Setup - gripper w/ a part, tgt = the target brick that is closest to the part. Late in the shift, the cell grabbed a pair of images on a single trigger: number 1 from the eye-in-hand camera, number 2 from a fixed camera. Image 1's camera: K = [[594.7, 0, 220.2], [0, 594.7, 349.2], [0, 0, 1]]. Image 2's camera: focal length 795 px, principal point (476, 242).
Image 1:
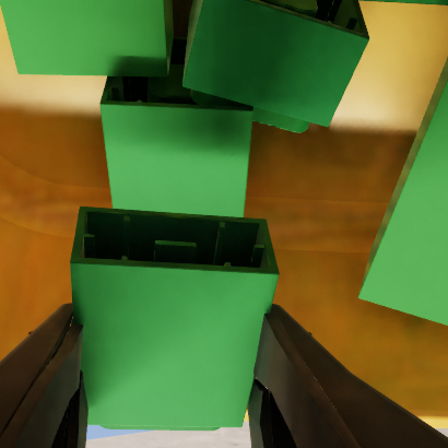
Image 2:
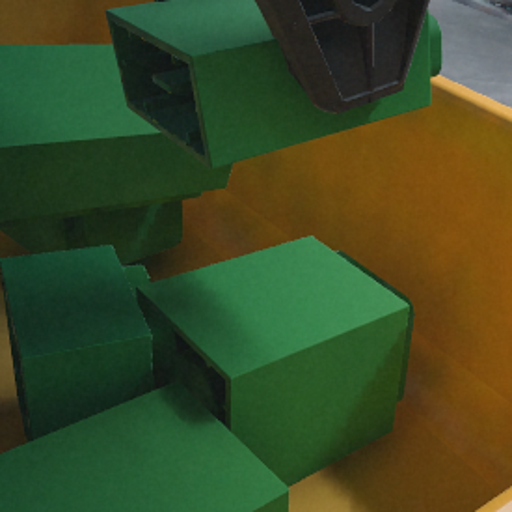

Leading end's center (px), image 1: (167, 299)
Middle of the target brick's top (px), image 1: (178, 184)
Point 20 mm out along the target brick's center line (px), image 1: (172, 243)
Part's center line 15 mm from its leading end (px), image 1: (169, 354)
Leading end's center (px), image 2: (280, 107)
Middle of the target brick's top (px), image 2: (276, 295)
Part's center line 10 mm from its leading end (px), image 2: (272, 46)
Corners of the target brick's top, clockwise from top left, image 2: (133, 286), (311, 234), (411, 305), (229, 379)
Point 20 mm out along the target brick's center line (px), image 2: (280, 199)
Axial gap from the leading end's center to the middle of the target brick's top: 36.9 mm
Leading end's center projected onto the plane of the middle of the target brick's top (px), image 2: (273, 296)
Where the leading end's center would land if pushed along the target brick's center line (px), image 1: (178, 182)
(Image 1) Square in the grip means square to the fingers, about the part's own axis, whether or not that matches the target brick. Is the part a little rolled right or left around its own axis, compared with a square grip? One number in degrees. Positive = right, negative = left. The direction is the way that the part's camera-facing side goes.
2.1
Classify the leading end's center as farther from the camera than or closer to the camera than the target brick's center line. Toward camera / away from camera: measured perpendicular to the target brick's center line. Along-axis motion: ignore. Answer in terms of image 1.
Closer
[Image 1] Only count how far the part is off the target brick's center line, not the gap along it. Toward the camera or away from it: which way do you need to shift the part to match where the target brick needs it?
Away
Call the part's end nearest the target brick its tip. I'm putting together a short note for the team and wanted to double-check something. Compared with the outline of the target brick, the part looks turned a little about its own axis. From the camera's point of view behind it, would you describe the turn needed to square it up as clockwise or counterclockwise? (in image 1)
Counterclockwise
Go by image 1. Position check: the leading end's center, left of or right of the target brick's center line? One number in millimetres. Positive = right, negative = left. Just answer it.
0.1
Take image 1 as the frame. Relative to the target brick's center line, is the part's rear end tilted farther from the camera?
No
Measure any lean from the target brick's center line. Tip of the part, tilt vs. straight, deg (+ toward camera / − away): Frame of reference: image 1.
-7.6°
